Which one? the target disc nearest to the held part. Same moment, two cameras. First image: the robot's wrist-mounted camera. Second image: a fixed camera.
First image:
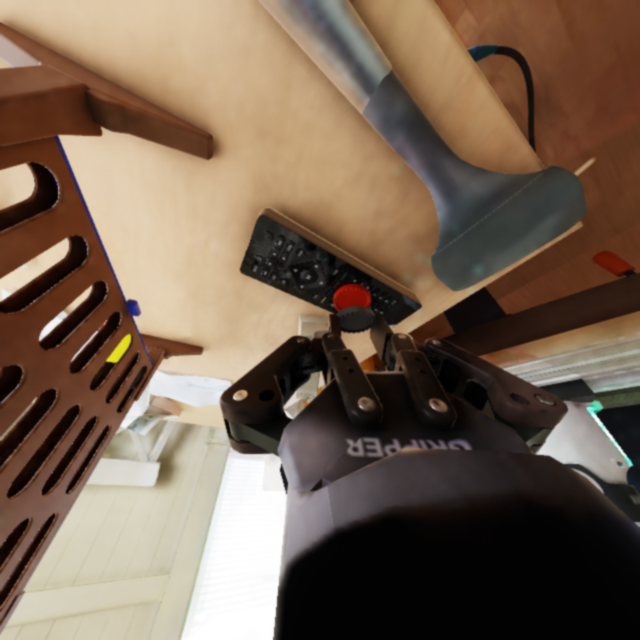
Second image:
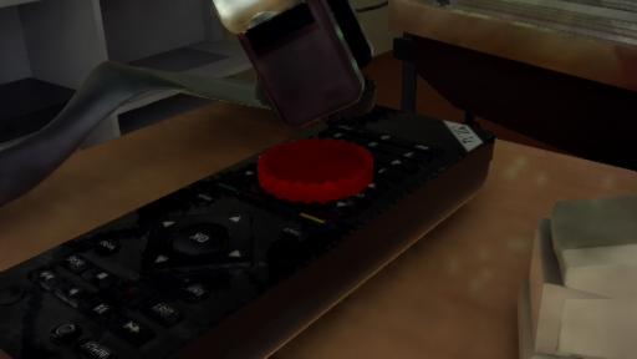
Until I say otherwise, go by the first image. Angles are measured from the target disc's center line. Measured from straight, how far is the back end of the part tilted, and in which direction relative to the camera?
6.8°, away from the camera

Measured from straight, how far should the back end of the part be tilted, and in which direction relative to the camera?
6.8°, toward the camera

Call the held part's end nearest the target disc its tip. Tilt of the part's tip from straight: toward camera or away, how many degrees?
Toward, 6.8°
